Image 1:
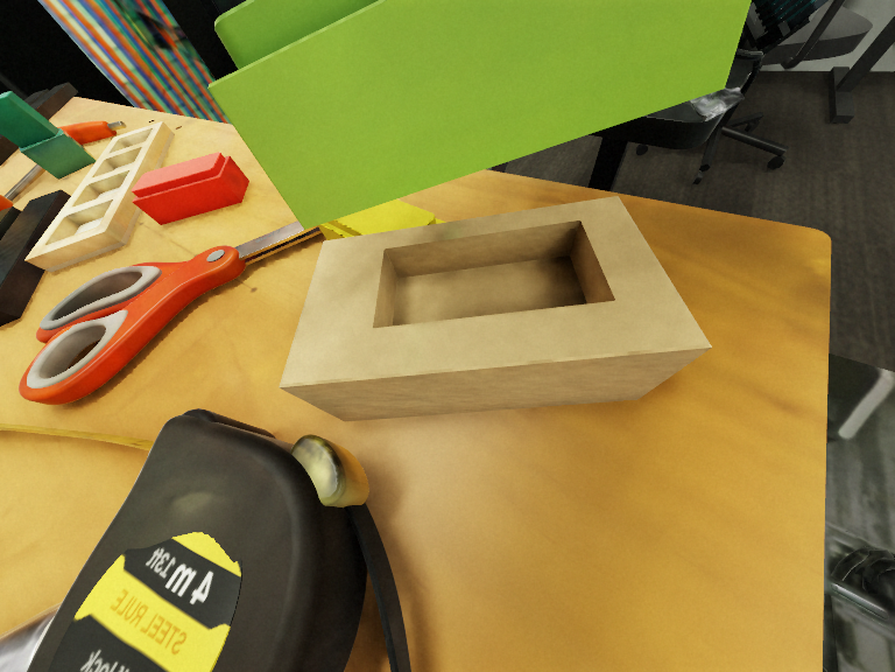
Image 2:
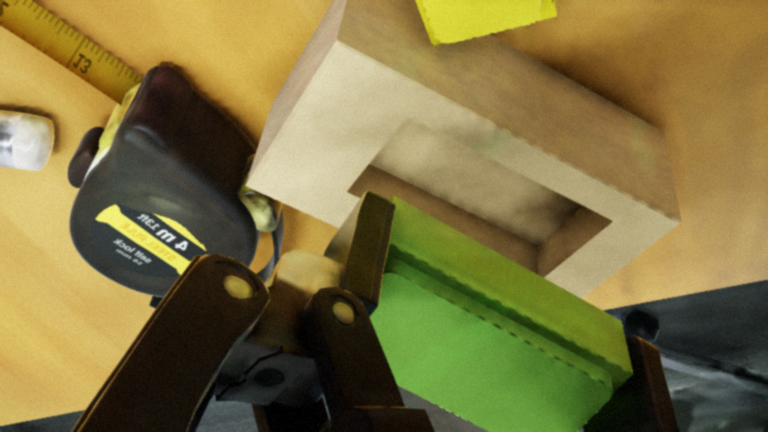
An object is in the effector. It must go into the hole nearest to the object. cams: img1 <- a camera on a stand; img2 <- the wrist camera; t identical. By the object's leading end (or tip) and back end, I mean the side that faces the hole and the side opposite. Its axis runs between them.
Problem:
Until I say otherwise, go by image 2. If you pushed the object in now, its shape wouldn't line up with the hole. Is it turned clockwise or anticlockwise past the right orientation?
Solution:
It's turned anticlockwise past it.
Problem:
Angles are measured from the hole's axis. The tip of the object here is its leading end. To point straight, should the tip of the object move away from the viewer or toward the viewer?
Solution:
toward
